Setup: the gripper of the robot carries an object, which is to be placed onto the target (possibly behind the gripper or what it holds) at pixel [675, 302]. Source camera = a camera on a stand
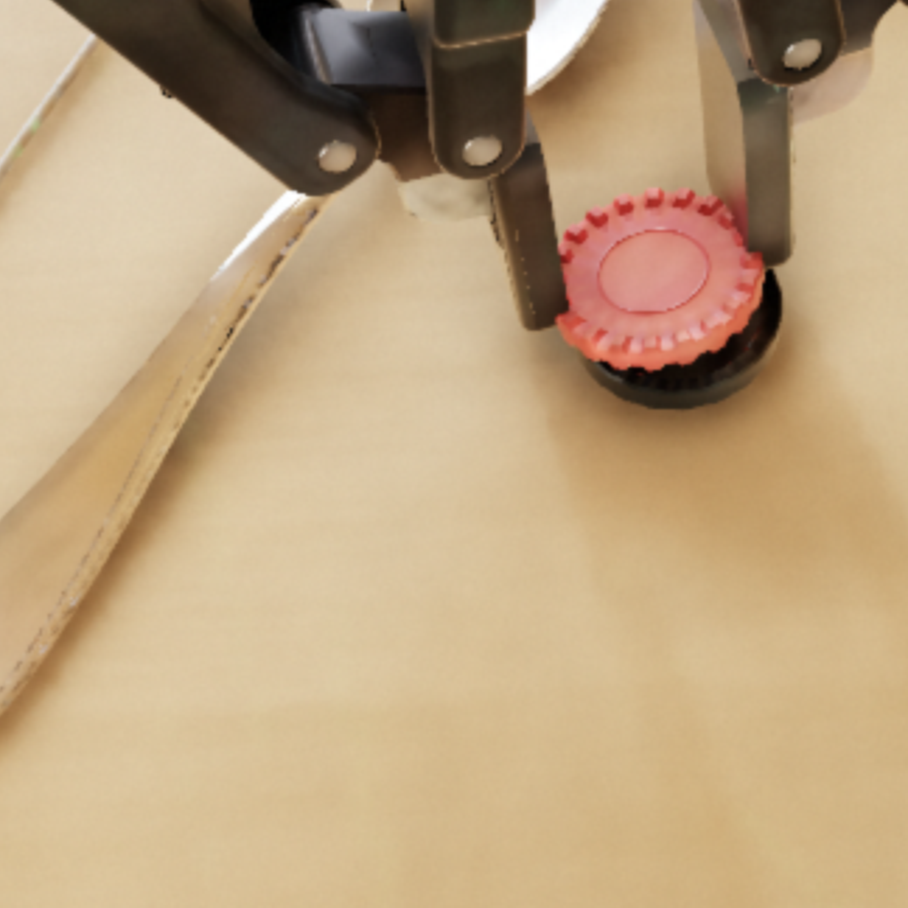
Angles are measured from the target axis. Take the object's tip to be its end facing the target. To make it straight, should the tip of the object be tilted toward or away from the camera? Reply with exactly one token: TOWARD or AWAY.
AWAY

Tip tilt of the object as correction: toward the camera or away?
As correction, the tip should be tilted 6.6° away from the camera.

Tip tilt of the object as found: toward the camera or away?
As found, the tip is tilted 6.6° toward the camera.

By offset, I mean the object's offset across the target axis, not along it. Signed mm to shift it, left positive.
-2.9 mm

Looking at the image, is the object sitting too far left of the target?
Yes

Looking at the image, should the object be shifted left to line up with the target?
No

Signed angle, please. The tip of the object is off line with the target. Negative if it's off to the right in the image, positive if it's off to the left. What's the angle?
-6.2°
